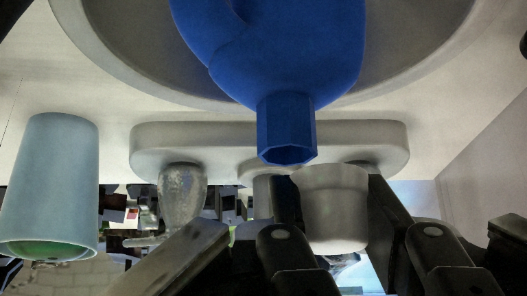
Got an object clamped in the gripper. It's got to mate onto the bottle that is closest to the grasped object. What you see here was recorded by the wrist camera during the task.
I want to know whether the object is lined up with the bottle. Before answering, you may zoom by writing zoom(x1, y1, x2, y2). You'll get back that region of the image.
zoom(230, 80, 430, 280)
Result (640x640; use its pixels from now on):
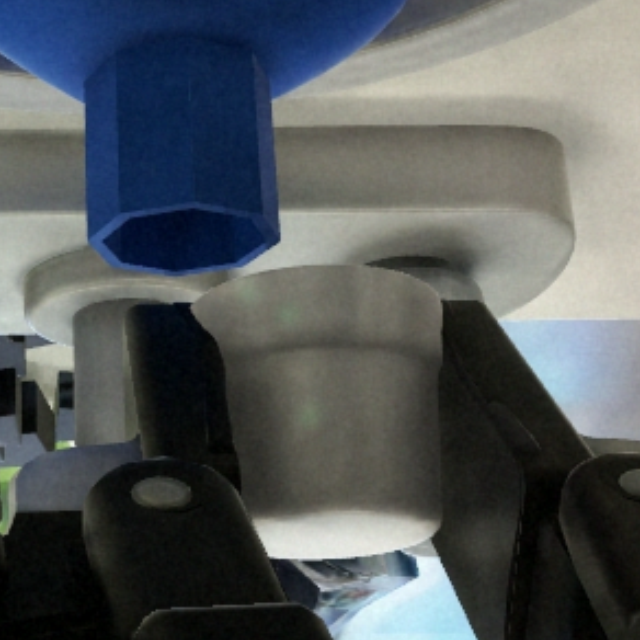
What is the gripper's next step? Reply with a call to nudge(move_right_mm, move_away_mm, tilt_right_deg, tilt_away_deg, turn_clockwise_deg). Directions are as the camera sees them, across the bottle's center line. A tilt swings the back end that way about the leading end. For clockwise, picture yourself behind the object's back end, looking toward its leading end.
nudge(-12.7, 2.2, 0, 0, 0)
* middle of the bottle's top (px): (183, 241)
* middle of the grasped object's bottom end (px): (312, 310)
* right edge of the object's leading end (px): (440, 303)
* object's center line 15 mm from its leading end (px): (323, 455)
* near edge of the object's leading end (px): (314, 262)
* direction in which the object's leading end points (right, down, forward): [-0.02, -0.91, 0.41]
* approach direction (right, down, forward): [-0.03, -0.92, 0.40]
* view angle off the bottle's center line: 67.3°
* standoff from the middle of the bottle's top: 9.2 mm
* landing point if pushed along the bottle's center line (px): (305, 226)
